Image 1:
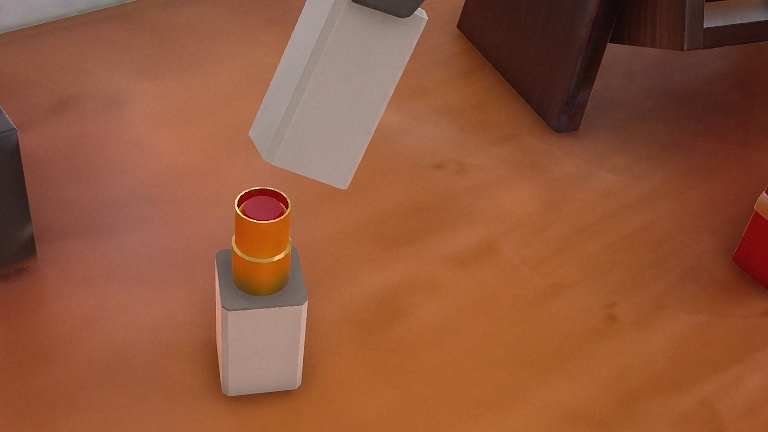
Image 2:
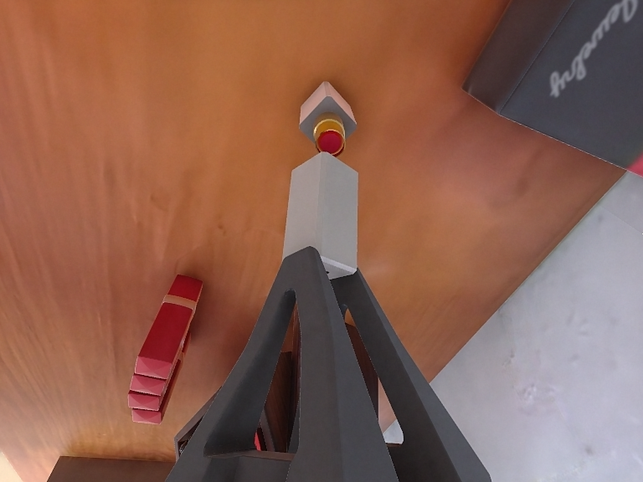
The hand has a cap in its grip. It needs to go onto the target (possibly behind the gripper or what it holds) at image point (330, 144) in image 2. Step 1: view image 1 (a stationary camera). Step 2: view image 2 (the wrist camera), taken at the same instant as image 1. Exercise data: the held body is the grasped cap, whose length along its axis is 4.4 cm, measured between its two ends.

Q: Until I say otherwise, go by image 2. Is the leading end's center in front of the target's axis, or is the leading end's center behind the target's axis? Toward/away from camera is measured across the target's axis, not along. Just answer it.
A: Behind
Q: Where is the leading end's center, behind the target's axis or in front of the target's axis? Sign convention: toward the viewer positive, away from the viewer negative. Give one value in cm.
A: -0.9
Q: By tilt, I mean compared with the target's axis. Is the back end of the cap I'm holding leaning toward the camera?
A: No.
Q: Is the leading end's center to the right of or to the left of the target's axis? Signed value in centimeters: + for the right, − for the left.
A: -0.4
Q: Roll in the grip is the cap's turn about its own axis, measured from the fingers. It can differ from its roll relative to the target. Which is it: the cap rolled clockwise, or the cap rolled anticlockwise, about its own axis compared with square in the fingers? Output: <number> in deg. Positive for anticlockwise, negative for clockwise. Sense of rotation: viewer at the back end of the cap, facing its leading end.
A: 3
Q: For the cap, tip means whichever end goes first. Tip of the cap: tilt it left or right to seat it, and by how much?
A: Left by 8°
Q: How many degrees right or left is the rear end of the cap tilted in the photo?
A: 8° left.
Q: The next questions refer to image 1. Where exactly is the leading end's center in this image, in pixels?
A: x=297, y=160
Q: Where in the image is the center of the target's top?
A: x=263, y=204
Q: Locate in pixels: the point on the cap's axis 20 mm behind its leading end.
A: x=332, y=83
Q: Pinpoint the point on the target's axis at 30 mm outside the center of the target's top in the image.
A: x=266, y=97
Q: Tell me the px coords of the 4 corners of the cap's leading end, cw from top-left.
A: x=246, y=131, x=324, y=160, x=349, y=191, x=265, y=162
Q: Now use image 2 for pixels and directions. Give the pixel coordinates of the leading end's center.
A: x=324, y=173
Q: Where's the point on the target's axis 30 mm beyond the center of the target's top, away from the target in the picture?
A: x=334, y=175
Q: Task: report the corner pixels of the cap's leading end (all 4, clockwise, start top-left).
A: x=289, y=172, x=324, y=149, x=360, y=174, x=325, y=192
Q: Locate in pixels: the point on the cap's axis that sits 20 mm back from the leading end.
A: x=322, y=215
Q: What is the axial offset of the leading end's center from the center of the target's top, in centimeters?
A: 0.9 cm
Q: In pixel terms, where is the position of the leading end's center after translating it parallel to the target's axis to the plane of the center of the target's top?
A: x=324, y=164
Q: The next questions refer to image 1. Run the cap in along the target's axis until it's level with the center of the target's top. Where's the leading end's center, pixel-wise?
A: x=295, y=190
